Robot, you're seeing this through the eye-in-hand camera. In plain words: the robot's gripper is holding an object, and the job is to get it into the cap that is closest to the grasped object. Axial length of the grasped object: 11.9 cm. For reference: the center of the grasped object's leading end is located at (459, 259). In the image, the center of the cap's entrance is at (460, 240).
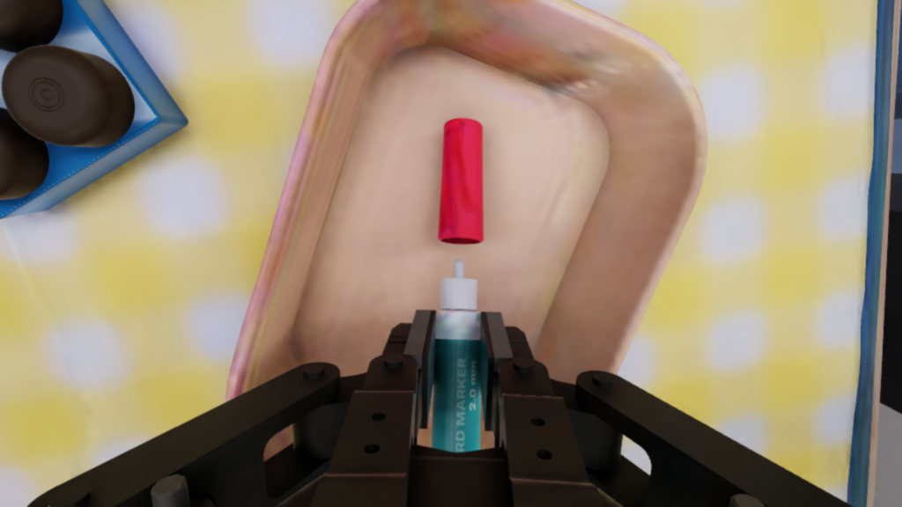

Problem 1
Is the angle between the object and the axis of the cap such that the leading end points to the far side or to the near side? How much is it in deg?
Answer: 1.4° to the far side
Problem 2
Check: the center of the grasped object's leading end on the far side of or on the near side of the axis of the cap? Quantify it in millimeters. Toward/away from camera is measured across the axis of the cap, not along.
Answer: Can't tell exactly from this view: probably between 5.0 mm to the near side and 5.0 mm to the far side. I'd look again from closer, or from another side.
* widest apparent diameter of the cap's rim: 39 px
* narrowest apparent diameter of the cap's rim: 6 px
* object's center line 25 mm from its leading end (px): (458, 332)
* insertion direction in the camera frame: [0.03, -0.99, 0.13]
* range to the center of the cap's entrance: 16.3 cm
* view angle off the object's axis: 82.0°
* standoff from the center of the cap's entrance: 6.7 mm
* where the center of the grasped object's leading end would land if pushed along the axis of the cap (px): (459, 240)
